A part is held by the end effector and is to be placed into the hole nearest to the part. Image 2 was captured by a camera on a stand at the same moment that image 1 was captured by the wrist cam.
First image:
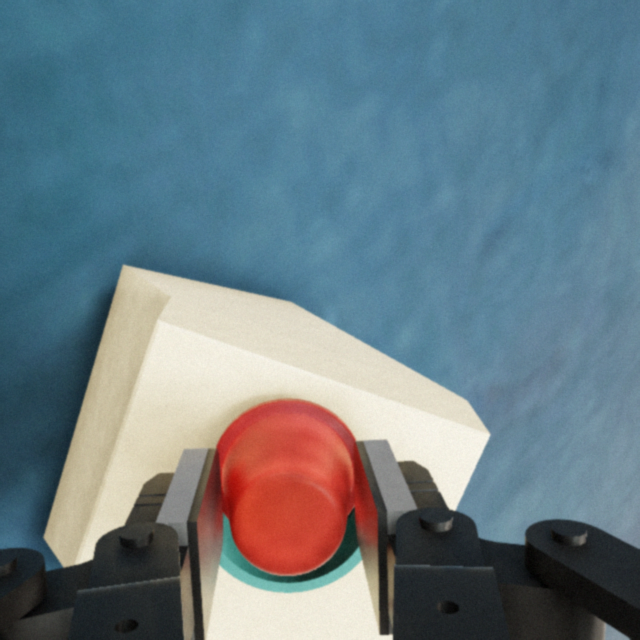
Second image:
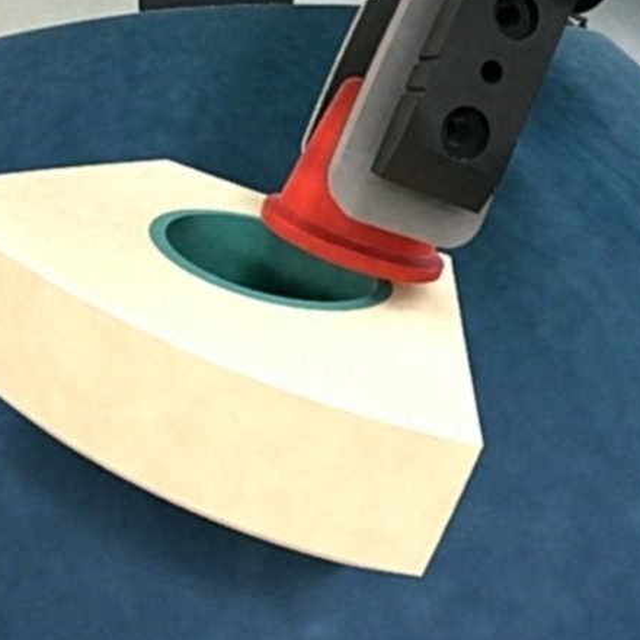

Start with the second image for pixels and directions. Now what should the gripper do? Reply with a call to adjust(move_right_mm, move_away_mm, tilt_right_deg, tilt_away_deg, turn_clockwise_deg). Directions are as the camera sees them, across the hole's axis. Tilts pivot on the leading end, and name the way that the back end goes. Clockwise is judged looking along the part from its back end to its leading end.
adjust(-12.7, -2.8, -3, -1, 0)
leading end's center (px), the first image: (287, 470)
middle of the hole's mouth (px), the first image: (290, 512)
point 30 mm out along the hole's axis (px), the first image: (292, 590)
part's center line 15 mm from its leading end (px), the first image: (288, 499)
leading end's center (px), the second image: (350, 242)
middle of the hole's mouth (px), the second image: (272, 251)
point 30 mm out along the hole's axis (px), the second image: (323, 78)
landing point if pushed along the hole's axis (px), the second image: (343, 266)
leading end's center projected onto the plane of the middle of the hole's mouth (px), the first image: (287, 461)
